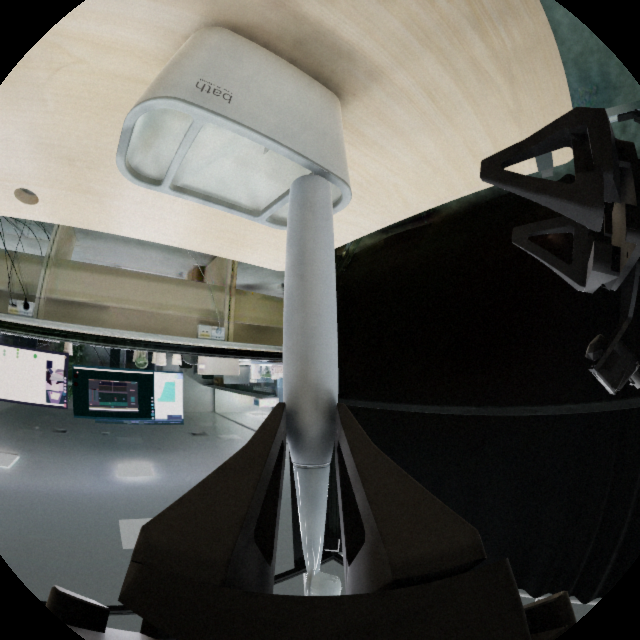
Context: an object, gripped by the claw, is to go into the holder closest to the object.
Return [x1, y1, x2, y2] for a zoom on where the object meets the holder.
[180, 90, 480, 390]
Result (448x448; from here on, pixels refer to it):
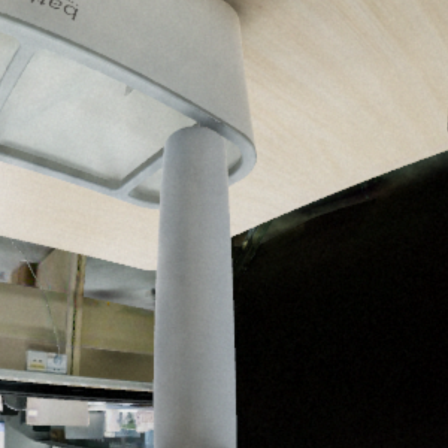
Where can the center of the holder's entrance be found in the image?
(188, 177)
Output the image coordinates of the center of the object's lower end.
(195, 146)
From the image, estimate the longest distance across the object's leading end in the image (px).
61 px
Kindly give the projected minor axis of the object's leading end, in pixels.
42 px
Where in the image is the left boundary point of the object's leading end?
(164, 146)
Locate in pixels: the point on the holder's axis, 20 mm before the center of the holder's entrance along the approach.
(187, 214)
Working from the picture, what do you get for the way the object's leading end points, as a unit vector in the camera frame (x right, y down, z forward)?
[-0.01, -0.95, 0.31]
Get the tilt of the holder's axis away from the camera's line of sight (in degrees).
56°
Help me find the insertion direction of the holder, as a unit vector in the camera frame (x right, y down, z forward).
[-0.01, -0.98, 0.18]
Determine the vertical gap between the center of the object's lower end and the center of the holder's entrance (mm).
5 mm
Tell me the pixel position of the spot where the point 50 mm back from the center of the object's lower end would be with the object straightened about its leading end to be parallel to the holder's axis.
(193, 259)
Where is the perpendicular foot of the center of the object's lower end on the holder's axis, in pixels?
(187, 186)
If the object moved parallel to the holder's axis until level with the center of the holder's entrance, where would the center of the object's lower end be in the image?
(195, 137)
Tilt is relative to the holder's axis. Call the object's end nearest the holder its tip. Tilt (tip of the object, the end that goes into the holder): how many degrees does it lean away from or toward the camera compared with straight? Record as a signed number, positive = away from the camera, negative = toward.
7°
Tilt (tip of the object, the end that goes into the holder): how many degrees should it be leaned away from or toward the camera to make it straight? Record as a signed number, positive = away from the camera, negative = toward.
-7°
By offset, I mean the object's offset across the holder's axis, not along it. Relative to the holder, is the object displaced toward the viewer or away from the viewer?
Toward the viewer
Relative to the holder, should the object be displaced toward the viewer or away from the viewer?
Away from the viewer
